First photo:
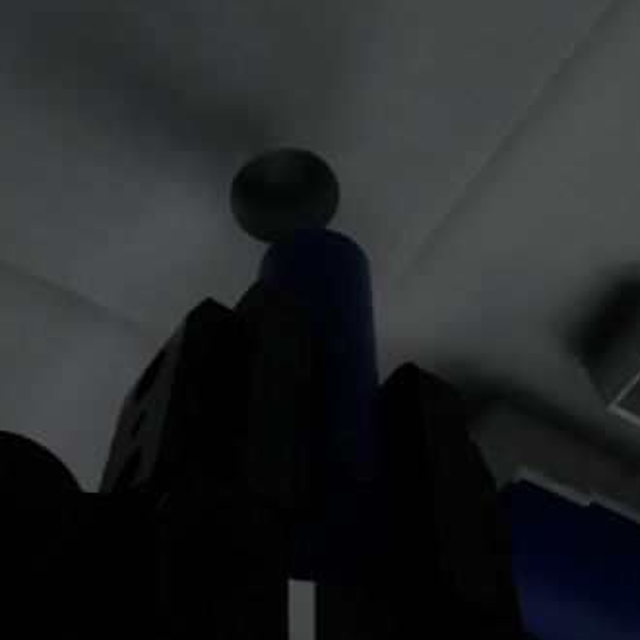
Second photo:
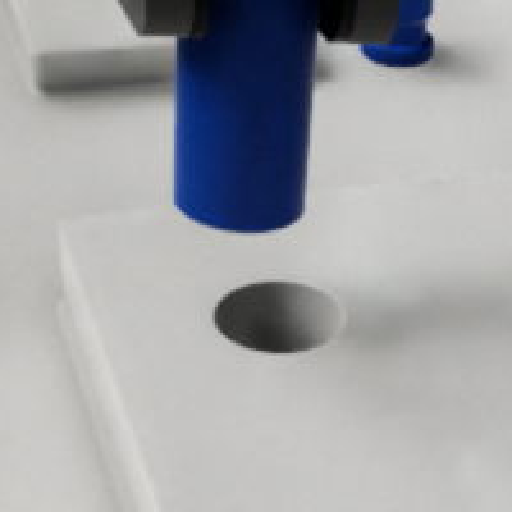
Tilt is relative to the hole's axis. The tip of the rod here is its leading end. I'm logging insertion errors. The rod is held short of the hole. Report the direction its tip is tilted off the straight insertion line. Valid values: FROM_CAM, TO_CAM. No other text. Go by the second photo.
TO_CAM

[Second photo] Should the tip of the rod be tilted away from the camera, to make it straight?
Yes

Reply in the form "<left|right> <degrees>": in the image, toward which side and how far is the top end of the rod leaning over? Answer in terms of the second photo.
right 4

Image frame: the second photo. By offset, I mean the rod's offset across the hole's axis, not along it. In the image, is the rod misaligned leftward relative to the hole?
Yes

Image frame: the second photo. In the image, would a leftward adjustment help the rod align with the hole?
No
